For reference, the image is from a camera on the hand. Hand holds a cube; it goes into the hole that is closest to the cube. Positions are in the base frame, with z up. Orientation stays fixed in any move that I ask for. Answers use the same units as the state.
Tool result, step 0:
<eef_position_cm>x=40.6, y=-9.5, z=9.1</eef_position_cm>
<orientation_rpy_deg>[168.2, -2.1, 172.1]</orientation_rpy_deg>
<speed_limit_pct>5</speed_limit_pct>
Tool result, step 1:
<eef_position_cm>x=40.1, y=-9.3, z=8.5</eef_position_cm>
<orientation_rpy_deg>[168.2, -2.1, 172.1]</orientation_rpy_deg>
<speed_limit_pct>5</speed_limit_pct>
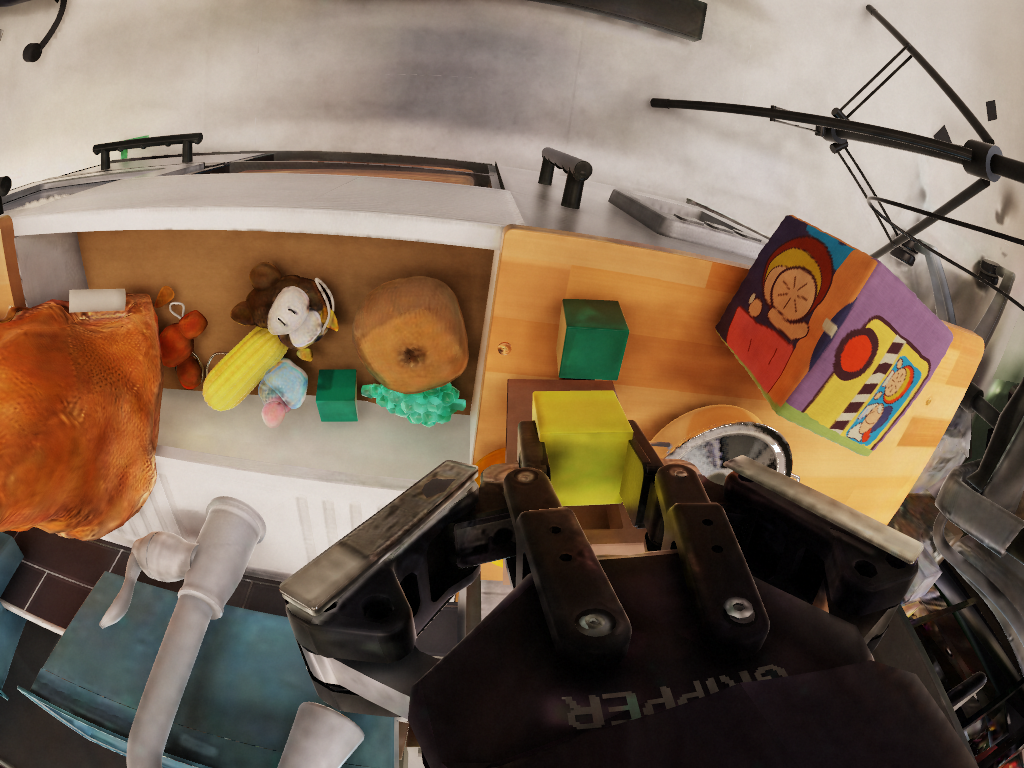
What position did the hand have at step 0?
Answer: x=40.6, y=-9.5, z=9.1
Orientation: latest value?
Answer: [168.2, -2.1, 172.1]
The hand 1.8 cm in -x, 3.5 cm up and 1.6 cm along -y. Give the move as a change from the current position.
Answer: x=-1.8, y=-1.6, z=3.5
